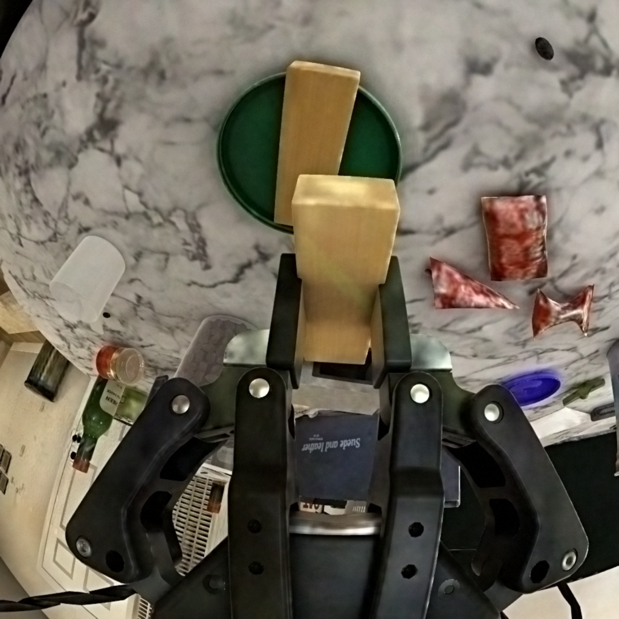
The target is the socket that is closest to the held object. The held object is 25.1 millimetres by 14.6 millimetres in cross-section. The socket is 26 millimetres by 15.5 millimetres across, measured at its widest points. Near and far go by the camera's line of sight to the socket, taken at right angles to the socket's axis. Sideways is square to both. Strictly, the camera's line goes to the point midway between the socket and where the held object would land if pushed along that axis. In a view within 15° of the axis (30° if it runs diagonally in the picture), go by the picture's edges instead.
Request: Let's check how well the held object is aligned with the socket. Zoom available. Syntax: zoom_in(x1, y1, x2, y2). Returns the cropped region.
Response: zoom_in(240, 130, 540, 430)
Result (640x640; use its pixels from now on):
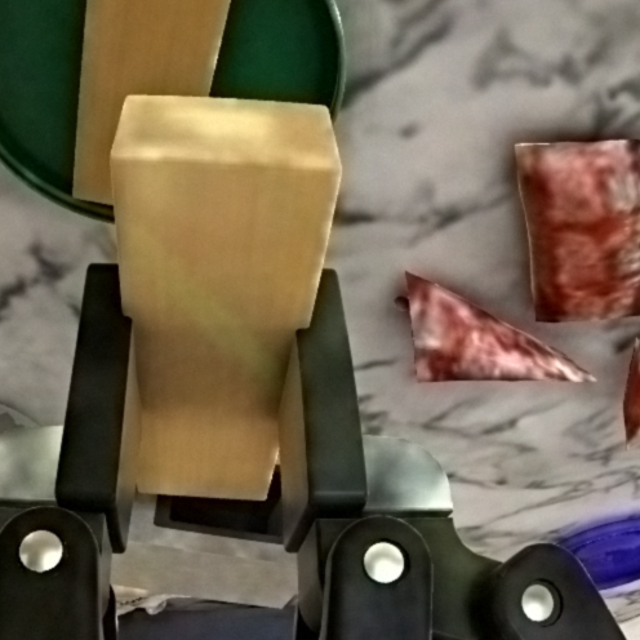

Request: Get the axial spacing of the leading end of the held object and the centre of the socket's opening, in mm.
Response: 10

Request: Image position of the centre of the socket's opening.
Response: (233, 496)

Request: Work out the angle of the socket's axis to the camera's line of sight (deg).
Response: 29.1

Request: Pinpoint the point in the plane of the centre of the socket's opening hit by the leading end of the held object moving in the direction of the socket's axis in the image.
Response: (196, 487)

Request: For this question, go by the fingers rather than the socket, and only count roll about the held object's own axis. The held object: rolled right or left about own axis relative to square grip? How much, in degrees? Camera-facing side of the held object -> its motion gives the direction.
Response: 2.3° left

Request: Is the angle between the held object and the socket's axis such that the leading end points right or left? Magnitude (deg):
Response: 6.7° right

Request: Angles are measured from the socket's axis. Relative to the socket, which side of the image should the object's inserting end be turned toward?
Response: Left
